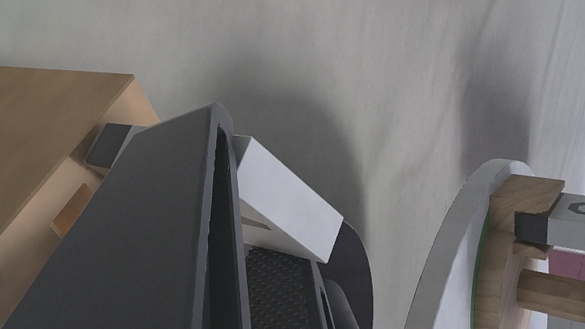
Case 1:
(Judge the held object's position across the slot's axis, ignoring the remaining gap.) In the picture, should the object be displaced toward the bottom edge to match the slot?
Yes
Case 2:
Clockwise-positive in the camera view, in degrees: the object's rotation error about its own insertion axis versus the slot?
-17°
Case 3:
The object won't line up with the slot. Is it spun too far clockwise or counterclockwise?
It's spun 17° too far counterclockwise.
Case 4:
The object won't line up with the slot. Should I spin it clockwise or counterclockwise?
Spin it 17° clockwise.
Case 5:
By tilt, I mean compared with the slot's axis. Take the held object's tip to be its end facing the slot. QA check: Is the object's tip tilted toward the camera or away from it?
The tip is tilted 9° away from the camera.
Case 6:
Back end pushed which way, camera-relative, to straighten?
Away from the camera.
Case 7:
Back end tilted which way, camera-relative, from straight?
Toward the camera.
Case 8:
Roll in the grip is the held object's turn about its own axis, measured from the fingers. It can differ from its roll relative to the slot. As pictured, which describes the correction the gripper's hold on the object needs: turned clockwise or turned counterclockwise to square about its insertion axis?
It needs to be turned clockwise.
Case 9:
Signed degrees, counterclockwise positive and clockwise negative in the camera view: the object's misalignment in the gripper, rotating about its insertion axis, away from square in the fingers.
18°
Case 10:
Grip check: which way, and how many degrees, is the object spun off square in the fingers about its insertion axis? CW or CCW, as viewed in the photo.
CCW 18°
